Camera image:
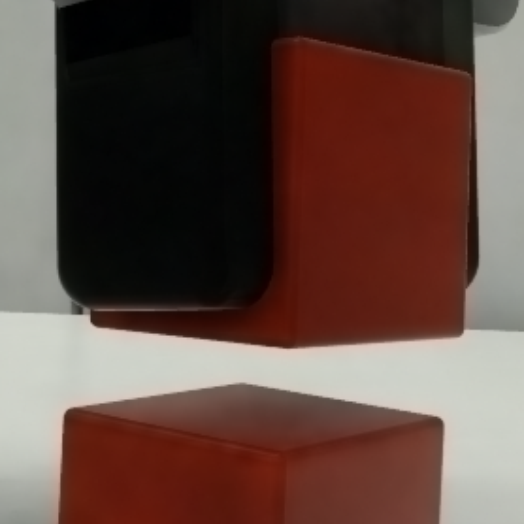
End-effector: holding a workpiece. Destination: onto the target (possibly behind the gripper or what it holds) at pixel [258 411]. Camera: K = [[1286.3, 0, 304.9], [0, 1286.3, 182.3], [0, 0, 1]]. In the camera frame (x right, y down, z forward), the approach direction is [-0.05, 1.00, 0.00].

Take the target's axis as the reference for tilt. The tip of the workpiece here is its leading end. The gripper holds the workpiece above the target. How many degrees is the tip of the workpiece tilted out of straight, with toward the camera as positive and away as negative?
+2.4°
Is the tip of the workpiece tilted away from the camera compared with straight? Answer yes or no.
no
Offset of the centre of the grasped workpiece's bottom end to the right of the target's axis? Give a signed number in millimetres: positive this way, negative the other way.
2
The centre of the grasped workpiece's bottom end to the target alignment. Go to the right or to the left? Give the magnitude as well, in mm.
Left, 2 mm
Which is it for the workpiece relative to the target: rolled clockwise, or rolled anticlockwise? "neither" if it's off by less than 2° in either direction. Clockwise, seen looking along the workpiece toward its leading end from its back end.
Clockwise
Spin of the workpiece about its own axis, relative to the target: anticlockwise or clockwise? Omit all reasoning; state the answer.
Clockwise
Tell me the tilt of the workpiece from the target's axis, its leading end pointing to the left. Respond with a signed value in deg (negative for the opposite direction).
-0.7
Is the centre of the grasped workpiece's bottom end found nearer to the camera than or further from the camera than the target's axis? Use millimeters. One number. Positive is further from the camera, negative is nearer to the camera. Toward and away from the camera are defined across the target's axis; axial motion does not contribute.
3
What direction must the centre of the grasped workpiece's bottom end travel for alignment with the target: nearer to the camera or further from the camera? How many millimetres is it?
Nearer, 3 mm
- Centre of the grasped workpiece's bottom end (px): (278, 333)
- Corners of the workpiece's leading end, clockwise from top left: (85, 327), (270, 320), (468, 338), (289, 350)
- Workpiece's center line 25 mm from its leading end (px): (287, 69)
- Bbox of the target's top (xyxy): [57, 380, 450, 454]
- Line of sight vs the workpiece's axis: 85.7°
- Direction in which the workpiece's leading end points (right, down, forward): [-0.03, 1.00, -0.04]
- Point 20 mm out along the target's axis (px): (268, 195)
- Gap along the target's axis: 7 mm
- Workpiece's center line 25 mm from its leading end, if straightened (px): (291, 68)
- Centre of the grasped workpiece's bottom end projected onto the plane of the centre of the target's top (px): (275, 407)
